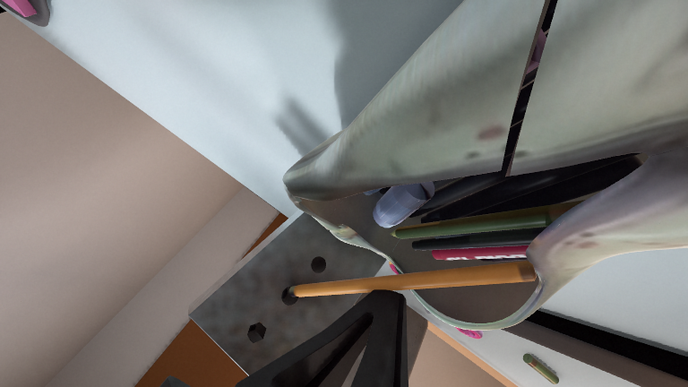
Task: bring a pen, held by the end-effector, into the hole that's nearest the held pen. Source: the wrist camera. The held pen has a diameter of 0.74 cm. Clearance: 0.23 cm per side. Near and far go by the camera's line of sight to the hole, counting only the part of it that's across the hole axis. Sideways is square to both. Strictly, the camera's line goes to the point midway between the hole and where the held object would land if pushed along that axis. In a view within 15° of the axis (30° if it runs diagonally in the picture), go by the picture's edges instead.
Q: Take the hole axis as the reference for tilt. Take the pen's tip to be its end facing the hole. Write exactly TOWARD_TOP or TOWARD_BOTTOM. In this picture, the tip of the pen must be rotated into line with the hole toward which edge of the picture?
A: TOWARD_TOP

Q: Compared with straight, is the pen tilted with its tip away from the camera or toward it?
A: It's tilted with its tip toward the camera.

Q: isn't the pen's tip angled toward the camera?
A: yes

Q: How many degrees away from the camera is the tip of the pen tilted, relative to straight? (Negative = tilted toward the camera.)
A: -19°

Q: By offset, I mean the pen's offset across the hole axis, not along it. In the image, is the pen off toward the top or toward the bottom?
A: Top

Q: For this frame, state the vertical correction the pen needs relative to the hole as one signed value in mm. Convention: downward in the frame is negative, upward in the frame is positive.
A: -3 mm
